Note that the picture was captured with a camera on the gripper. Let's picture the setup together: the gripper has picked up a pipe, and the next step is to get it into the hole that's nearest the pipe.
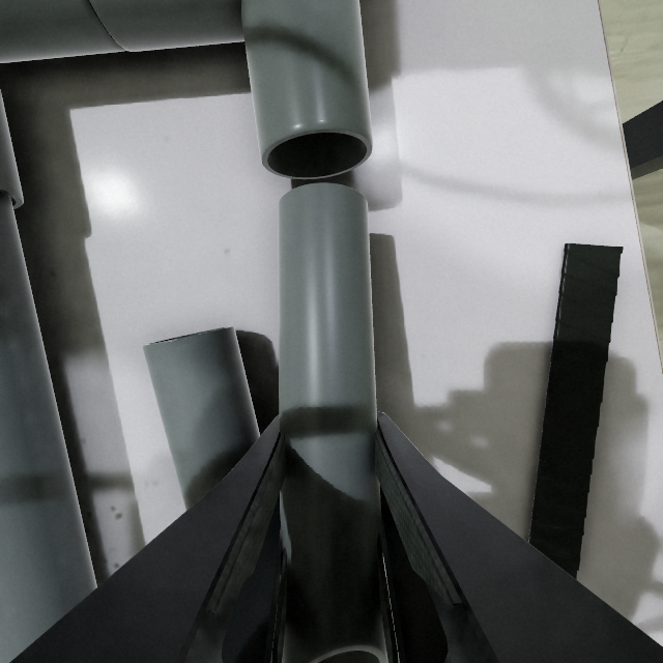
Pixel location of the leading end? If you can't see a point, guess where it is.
(322, 207)
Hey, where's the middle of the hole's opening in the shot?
(317, 157)
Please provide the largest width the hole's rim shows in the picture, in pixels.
98 px
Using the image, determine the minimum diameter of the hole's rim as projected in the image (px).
42 px
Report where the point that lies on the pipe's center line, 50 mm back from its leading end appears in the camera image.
(327, 378)
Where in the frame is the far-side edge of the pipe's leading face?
(324, 227)
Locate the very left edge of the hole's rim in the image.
(268, 163)
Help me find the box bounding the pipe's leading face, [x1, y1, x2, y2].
[277, 182, 367, 227]
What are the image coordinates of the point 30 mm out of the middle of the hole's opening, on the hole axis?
(329, 263)
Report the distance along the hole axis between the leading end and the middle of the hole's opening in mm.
14 mm
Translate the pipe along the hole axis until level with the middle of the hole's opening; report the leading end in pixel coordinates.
(317, 159)
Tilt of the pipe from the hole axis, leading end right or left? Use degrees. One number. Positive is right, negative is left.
5
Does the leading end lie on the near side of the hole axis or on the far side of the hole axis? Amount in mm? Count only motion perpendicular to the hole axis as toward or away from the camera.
Far side, 2 mm
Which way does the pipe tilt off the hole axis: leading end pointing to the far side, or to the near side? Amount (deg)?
Far side, 13°
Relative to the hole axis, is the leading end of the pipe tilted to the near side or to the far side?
Far side
